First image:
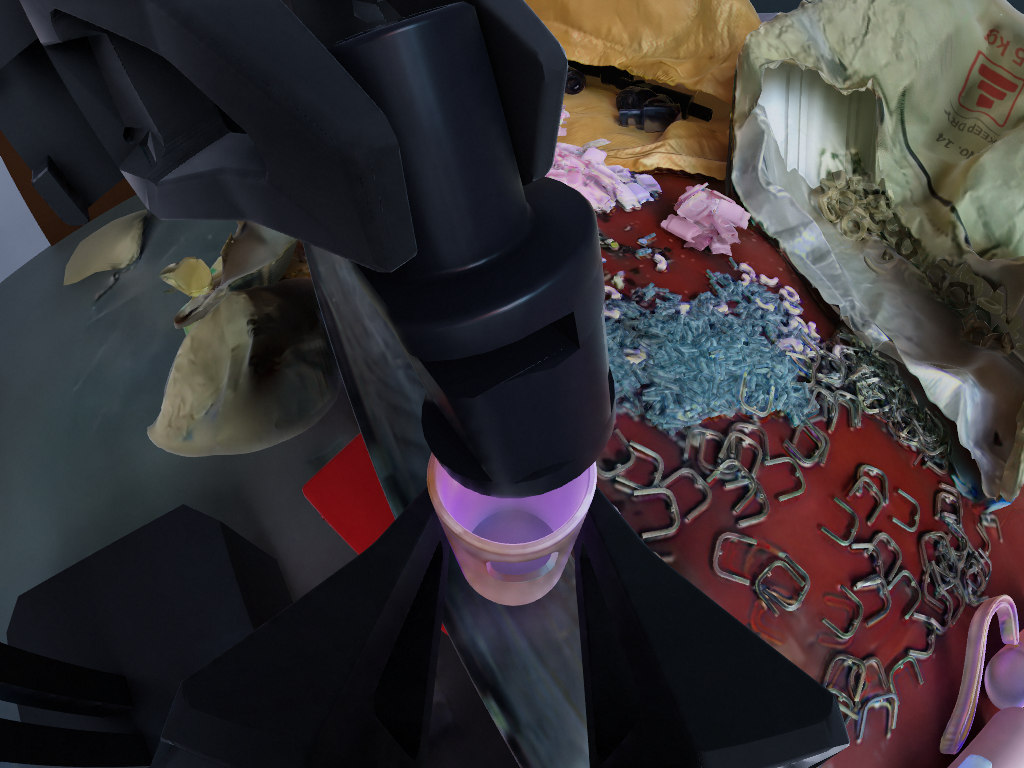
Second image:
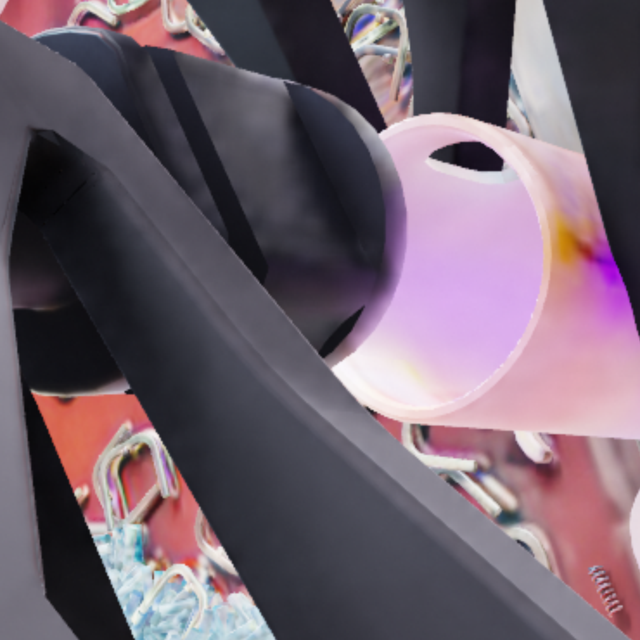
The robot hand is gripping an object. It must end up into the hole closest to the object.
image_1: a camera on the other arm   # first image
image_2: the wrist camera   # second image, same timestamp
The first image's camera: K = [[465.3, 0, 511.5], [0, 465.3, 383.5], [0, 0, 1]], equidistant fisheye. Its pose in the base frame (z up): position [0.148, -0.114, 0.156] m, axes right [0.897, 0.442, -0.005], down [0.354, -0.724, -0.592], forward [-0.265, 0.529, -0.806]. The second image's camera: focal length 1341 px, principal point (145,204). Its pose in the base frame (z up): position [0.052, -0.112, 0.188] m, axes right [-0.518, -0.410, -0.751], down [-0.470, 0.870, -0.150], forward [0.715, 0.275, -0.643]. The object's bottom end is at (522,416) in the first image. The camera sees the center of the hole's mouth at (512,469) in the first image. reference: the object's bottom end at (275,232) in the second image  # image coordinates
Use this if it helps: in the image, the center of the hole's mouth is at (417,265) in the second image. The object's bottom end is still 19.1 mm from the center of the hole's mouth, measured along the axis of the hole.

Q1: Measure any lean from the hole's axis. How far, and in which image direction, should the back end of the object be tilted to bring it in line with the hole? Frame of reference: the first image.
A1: 12° to the right
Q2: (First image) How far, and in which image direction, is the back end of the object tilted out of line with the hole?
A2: 12° to the left
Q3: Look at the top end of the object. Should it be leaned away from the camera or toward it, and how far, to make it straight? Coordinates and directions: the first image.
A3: Toward the camera, 4 degrees
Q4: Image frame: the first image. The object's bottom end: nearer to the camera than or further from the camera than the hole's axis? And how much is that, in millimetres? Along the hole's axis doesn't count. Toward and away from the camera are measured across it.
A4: nearer, 0.6 mm
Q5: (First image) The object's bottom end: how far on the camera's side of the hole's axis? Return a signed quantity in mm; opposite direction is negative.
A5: 0.6
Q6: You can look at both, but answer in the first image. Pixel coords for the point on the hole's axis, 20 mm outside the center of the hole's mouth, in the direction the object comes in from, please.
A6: (511,409)
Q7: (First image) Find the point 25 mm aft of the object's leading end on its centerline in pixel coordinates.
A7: (474,280)
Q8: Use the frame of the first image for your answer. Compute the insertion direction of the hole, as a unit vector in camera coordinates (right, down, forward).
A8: [0.00, 0.59, 0.81]
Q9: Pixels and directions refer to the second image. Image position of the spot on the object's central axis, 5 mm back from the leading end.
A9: (246,229)
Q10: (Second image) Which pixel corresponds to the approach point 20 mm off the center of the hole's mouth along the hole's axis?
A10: (280,238)
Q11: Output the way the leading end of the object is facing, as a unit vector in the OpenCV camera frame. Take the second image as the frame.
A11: [0.60, 0.07, 0.79]
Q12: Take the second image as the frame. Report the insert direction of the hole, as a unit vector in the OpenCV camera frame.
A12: [0.75, 0.15, 0.64]
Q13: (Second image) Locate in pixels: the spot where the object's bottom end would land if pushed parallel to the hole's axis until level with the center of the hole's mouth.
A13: (405,258)
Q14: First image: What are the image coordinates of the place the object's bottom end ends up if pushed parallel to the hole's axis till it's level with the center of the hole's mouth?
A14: (520,472)
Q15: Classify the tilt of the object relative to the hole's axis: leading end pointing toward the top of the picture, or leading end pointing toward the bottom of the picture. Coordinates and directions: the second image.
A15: up
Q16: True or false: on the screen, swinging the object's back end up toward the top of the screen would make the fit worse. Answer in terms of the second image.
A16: False
